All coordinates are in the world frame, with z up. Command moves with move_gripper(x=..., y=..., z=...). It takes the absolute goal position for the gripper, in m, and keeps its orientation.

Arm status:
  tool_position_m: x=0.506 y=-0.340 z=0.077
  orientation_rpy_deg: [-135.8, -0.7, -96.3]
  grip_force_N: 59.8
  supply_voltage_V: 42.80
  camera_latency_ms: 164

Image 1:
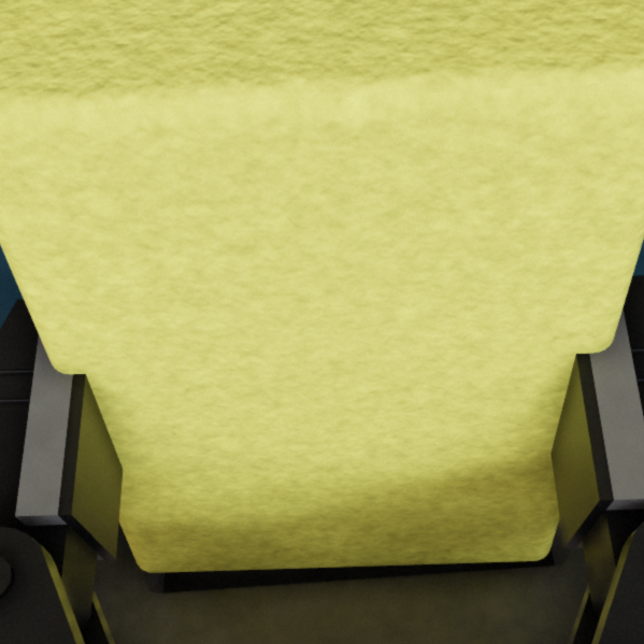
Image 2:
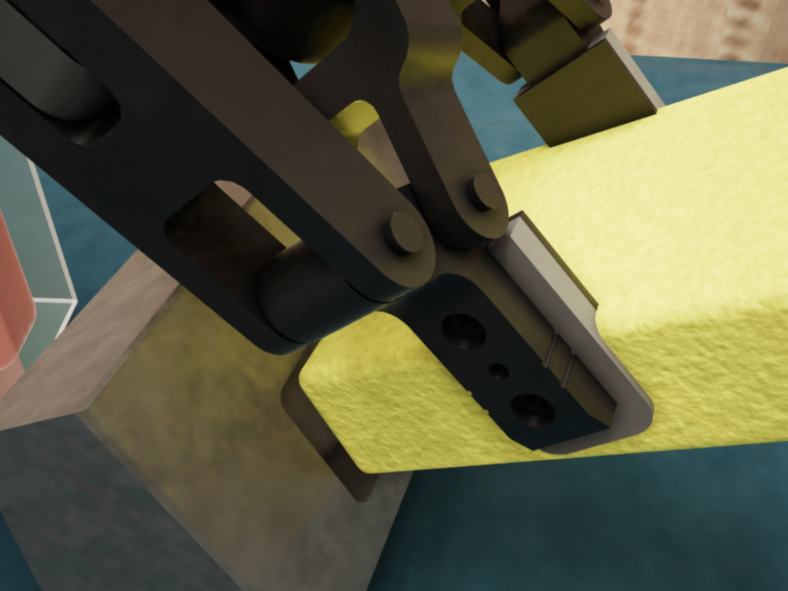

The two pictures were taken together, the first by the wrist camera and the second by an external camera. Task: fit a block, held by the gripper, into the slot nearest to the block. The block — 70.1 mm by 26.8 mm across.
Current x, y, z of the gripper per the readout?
x=0.506 y=-0.340 z=0.077
